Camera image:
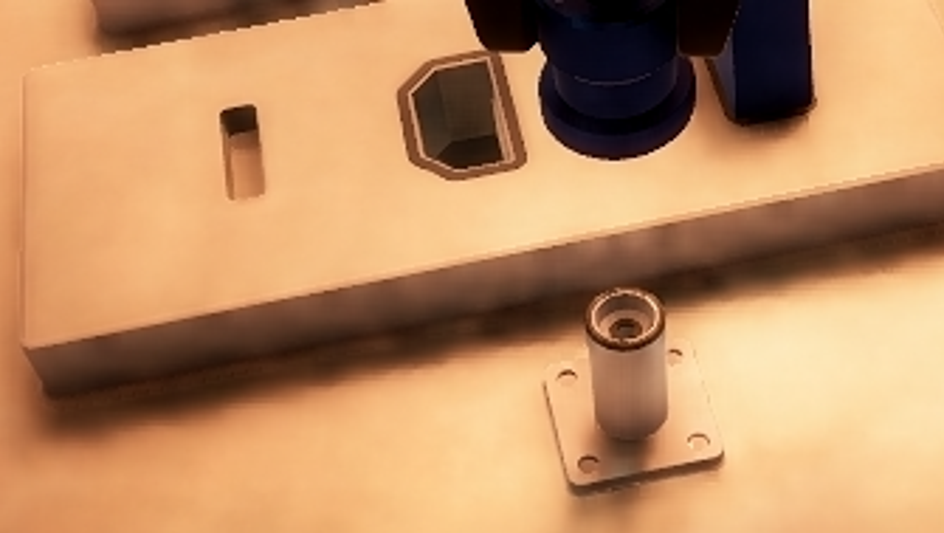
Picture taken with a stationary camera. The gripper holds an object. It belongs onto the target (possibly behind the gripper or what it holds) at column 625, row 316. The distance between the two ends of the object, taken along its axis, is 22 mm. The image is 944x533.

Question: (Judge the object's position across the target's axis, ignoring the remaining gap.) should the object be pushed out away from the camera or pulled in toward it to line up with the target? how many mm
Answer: pulled in toward the camera, 8 mm

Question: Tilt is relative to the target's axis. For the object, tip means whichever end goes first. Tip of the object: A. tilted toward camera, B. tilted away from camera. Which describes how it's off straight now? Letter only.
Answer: B

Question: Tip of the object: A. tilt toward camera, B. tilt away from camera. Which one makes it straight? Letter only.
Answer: A

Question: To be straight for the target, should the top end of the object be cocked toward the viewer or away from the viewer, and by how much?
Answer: Away from the viewer, 4°

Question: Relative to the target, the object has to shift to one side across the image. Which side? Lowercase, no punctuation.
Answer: left

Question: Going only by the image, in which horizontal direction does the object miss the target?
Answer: Rightward
